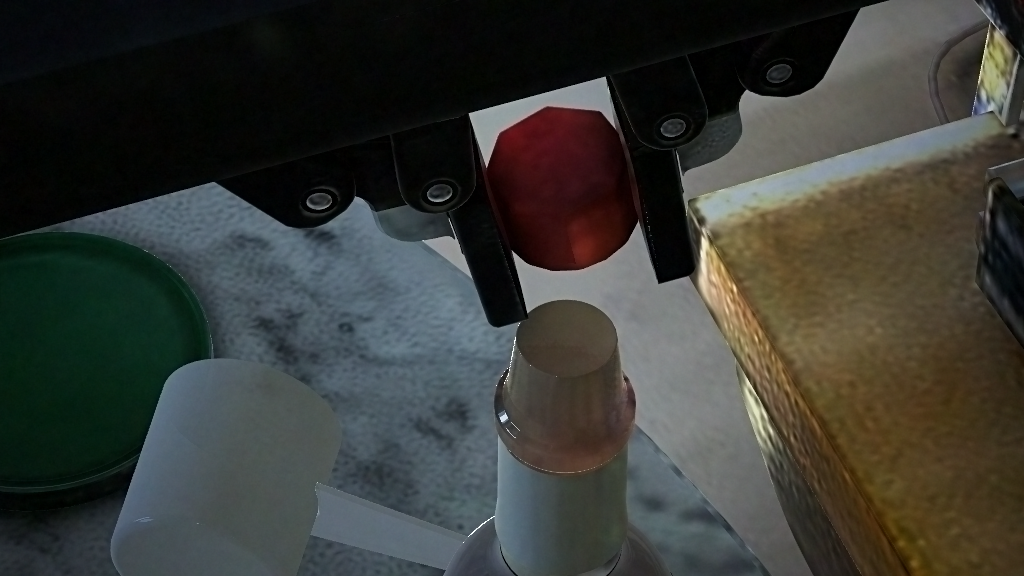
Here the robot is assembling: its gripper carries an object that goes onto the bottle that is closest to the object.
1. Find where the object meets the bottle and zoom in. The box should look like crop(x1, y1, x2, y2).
crop(380, 10, 780, 410)
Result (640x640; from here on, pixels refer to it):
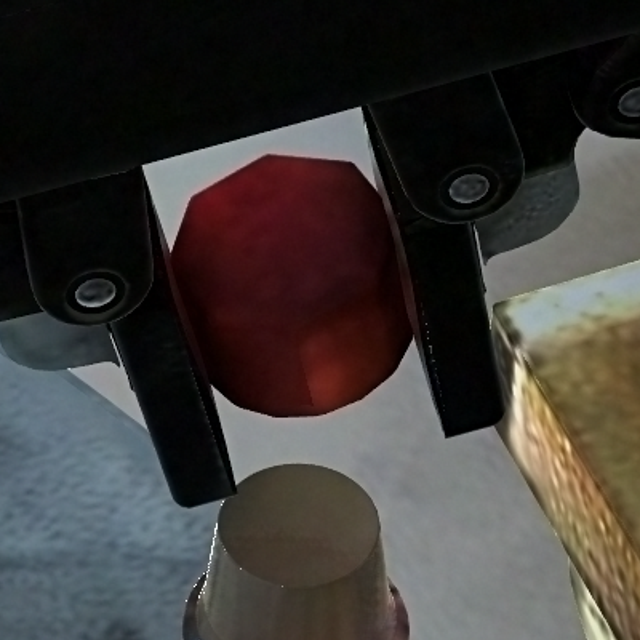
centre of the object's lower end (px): [304, 326]
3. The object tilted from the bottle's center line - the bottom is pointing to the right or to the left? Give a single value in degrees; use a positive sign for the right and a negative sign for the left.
10.7
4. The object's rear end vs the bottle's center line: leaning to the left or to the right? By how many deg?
left, 10.7°
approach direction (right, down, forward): [-0.01, 0.65, 0.76]
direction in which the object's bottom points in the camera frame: [0.18, 0.59, 0.79]
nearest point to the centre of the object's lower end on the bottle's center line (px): [304, 375]
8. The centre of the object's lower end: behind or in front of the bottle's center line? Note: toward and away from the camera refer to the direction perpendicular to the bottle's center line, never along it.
behind
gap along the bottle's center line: 25 mm
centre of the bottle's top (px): [298, 524]
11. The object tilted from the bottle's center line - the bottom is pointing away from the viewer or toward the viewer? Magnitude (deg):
away, 4.2°
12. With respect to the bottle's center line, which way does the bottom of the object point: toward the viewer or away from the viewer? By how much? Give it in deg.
away, 4.2°
